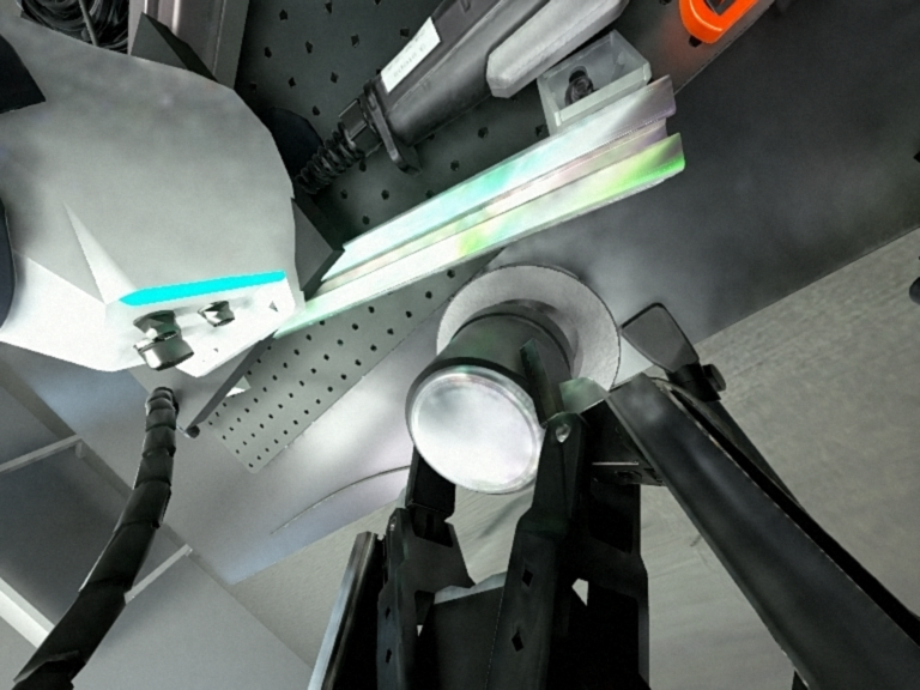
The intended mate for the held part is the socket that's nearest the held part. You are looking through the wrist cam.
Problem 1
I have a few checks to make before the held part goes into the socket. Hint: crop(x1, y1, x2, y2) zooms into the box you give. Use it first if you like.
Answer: crop(340, 200, 620, 480)
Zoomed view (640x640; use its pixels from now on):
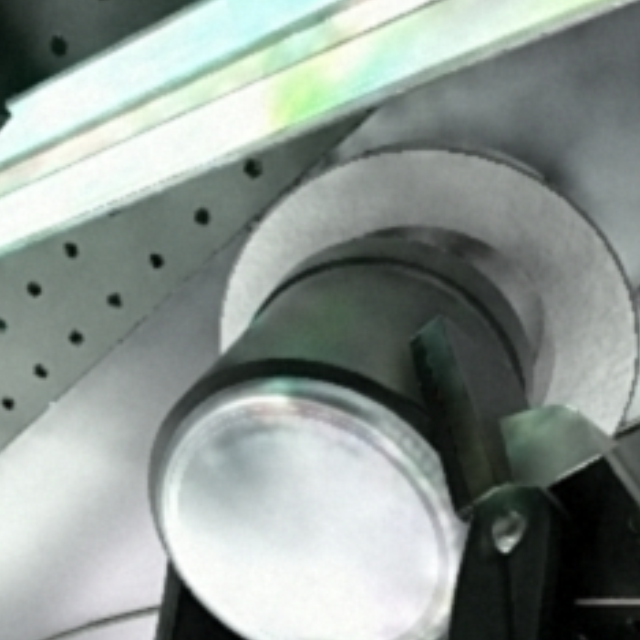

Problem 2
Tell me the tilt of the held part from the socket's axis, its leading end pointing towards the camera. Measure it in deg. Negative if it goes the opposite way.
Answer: 0.9

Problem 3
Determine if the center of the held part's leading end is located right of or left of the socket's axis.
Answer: left

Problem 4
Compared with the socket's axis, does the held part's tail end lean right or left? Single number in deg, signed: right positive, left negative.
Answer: -3.9

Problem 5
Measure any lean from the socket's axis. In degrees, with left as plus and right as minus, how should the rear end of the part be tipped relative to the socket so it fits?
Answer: -3.9°

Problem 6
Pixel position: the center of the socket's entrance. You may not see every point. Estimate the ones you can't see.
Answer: (410, 358)

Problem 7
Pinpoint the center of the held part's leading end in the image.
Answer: (382, 375)

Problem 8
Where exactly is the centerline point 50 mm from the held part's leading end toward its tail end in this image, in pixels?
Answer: (336, 471)

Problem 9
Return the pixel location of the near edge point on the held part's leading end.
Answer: (416, 239)

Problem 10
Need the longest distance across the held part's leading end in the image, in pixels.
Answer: 285 px

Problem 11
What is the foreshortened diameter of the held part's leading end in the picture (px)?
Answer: 257 px

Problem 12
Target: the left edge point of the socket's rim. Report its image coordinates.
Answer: (283, 326)

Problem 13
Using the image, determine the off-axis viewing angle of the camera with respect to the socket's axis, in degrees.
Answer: 21.4 degrees

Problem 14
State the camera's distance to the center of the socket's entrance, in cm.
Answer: 18.9 cm

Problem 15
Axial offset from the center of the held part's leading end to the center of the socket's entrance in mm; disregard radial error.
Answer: 18.6 mm

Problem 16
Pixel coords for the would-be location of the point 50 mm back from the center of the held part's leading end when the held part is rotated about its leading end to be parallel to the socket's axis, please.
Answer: (353, 473)

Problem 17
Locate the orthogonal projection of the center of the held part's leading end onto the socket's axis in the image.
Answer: (405, 383)

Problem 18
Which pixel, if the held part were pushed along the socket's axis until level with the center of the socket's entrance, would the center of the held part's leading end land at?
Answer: (390, 351)
